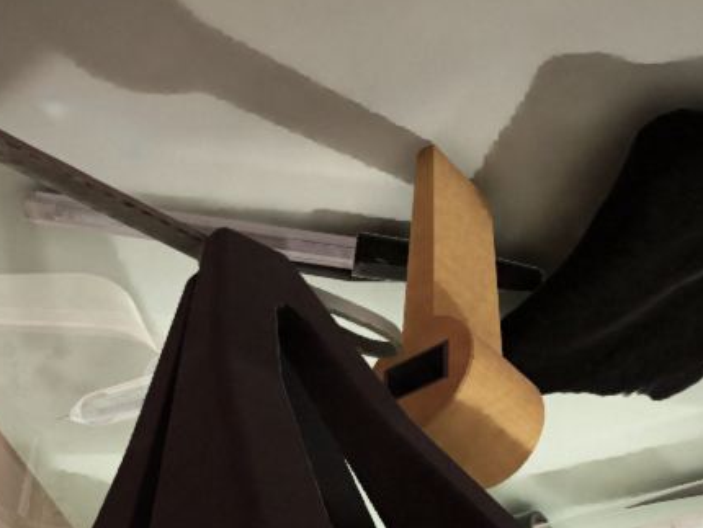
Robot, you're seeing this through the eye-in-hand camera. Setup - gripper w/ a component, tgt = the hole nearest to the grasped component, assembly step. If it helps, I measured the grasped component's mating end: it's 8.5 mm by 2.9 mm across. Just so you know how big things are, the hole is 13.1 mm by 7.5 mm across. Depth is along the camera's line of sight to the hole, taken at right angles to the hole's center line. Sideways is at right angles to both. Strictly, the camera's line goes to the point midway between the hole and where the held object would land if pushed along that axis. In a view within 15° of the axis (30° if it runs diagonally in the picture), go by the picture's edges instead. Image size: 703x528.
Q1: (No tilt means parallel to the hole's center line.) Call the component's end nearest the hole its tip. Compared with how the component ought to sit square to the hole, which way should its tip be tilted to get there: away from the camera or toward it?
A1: Toward it
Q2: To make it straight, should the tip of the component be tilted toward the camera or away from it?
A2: The tip should be tilted 10° toward the camera.
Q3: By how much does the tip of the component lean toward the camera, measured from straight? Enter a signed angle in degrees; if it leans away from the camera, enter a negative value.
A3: -10°
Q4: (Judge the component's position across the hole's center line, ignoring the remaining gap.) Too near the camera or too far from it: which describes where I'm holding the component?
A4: Too far from it.
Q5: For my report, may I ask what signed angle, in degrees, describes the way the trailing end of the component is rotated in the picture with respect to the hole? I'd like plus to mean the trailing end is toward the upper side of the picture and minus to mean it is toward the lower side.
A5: -9°
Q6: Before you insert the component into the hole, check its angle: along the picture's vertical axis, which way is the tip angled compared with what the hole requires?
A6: Up
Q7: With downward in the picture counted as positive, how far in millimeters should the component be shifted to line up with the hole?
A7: +1.4 mm
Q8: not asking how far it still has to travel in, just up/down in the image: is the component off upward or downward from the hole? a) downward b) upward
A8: b
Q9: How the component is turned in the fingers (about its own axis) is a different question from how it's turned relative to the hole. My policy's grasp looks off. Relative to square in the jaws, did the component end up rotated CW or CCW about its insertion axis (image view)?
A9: CW
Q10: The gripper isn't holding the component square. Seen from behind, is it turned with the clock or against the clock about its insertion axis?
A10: It's turned with the clock.
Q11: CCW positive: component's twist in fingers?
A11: -10°
